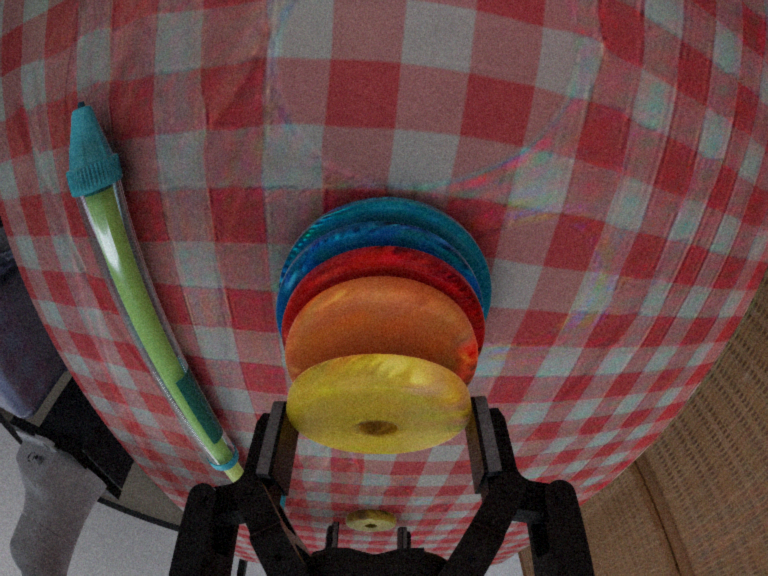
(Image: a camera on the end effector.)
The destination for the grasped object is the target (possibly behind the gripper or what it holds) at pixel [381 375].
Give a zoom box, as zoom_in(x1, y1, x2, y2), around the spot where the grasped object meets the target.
zoom_in(170, 150, 520, 500)
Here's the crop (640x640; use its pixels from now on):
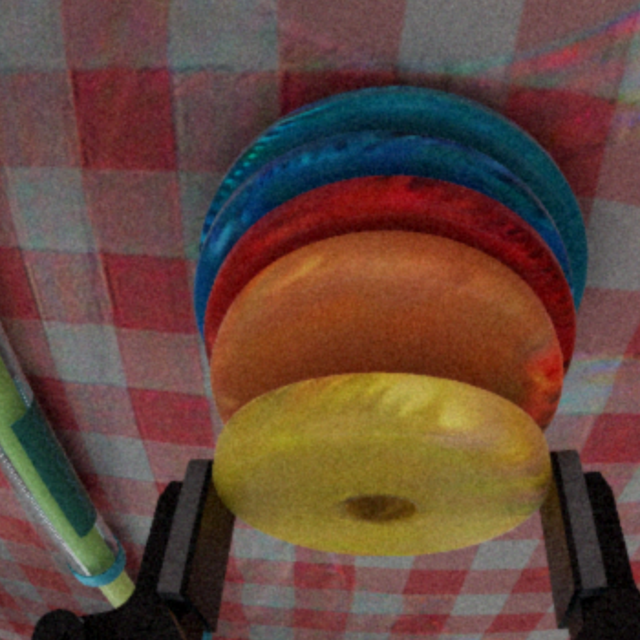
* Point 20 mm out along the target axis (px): [387, 478]
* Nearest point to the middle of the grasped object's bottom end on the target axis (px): [387, 439]
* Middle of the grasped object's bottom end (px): [382, 455]
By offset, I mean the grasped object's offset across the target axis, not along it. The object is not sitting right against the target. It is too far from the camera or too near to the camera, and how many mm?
Too far from the camera, by 6 mm.
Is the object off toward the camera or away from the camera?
away from the camera
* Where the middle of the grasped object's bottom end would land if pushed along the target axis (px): [382, 428]
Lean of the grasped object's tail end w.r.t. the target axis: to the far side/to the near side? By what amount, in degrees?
Far side, 12°
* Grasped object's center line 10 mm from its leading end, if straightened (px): [382, 489]
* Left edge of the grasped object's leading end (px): [227, 450]
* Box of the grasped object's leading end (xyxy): [224, 367, 540, 512]
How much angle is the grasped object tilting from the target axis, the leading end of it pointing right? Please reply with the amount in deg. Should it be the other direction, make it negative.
1
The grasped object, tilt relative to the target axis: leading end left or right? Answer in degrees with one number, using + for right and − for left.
1
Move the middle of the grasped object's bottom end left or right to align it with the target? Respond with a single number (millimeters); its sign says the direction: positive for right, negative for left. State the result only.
1
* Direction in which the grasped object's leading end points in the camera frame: [0.00, -0.70, 0.71]
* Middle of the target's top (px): [387, 412]
